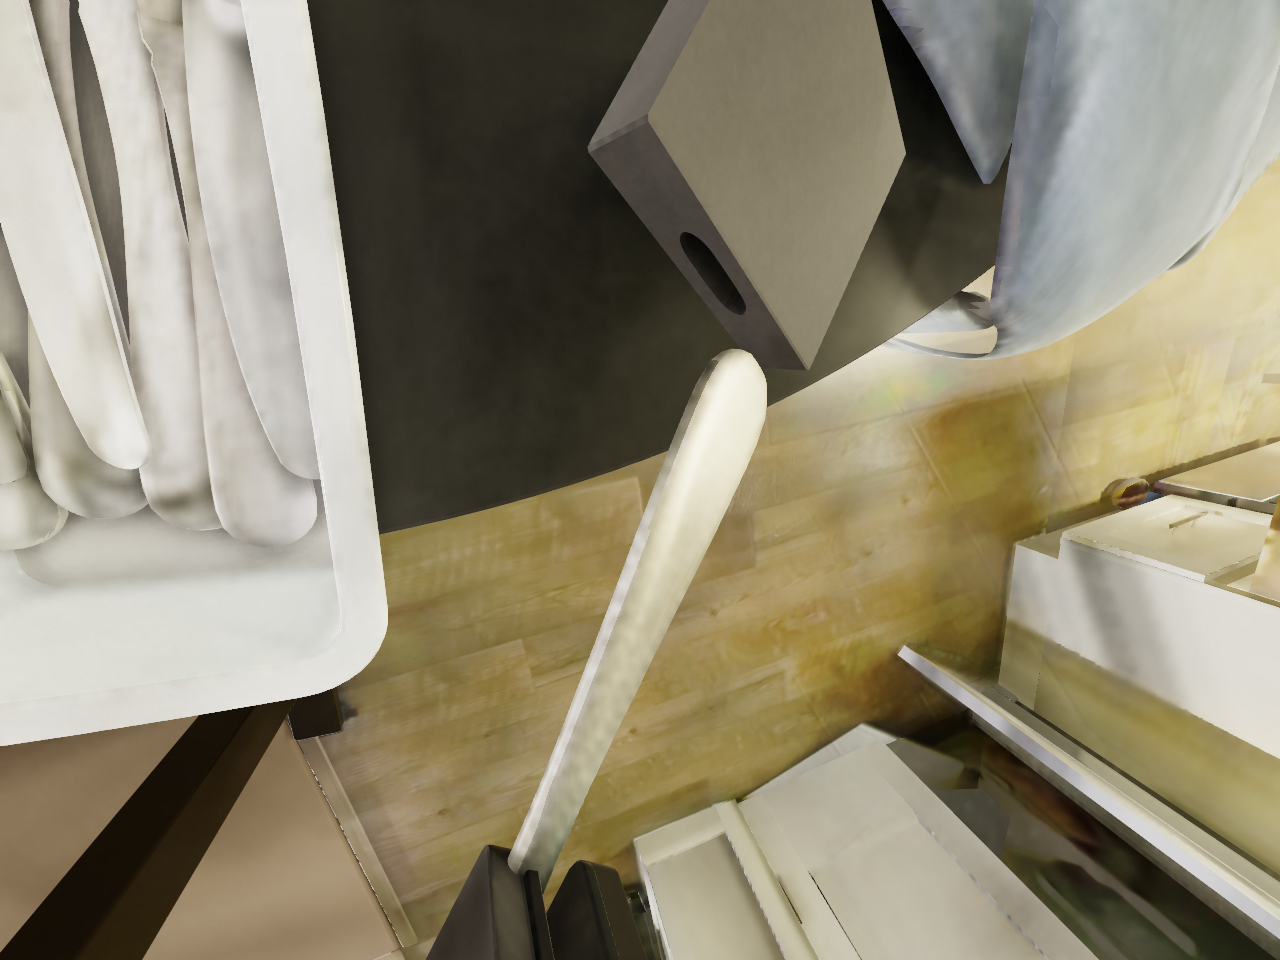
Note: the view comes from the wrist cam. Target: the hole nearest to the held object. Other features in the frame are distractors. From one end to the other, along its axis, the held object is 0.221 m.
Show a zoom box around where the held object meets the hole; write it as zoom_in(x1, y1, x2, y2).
zoom_in(470, 130, 1080, 740)
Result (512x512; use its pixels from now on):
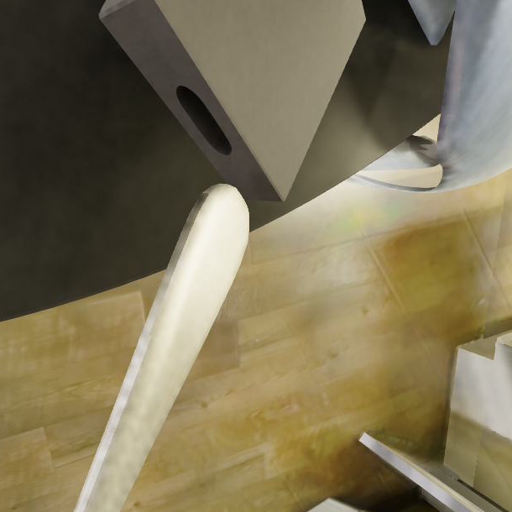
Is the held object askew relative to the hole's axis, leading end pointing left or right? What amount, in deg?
0°
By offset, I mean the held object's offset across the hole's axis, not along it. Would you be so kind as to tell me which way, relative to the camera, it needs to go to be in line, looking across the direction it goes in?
Toward the camera
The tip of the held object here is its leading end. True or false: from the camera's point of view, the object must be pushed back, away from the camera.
False
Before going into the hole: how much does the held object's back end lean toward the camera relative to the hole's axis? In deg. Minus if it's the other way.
6
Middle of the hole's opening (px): (205,123)
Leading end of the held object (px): (237,193)
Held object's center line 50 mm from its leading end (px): (143,405)
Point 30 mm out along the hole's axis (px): (147,241)
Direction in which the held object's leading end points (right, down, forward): [0.42, -0.88, 0.22]
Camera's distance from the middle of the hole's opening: 9.3 cm
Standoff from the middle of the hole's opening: 10.7 mm
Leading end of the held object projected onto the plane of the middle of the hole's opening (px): (256,153)
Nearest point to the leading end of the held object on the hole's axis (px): (185,164)
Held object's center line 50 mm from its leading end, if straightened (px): (141,401)
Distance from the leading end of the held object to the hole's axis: 13.4 mm
